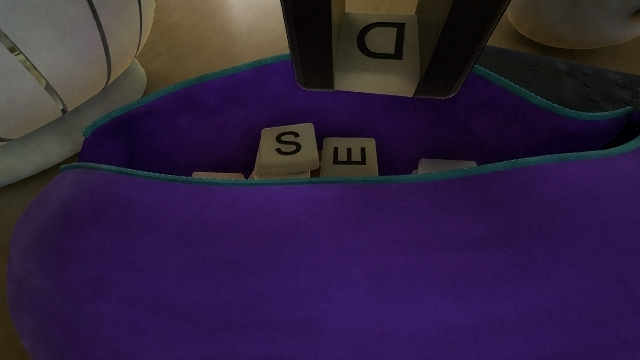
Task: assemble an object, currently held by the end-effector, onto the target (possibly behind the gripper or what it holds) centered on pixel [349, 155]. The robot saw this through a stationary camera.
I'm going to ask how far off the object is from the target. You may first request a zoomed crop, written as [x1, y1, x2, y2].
[280, 0, 530, 250]
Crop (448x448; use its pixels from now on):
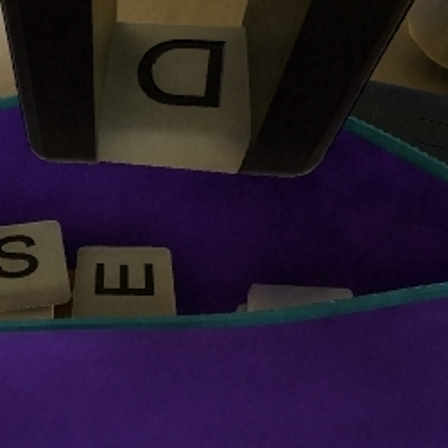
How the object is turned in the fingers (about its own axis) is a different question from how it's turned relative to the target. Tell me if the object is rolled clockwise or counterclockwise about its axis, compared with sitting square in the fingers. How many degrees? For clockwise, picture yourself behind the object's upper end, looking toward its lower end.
4 deg clockwise
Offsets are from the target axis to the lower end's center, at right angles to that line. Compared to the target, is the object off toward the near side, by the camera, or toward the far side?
Toward the near side, 3.3 mm.
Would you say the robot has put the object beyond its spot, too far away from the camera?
No
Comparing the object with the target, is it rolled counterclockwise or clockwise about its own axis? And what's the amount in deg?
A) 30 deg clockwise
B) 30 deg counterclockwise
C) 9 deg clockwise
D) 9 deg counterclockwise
C
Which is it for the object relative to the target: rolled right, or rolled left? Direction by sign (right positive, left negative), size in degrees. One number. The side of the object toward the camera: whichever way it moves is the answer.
-9
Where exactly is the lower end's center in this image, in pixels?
[172, 110]
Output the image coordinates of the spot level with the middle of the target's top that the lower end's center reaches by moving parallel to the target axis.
[146, 294]
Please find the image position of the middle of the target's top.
[123, 279]
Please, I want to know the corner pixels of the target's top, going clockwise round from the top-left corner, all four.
[77, 243], [171, 244], [178, 320], [70, 318]
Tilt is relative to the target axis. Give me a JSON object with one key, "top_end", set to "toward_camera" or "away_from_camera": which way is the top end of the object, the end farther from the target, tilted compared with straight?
{"top_end": "toward_camera"}
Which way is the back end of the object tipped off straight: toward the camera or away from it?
The back end is tipped toward the camera.
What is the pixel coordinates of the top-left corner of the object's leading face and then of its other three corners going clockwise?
[107, 56], [257, 64], [253, 178], [78, 161]
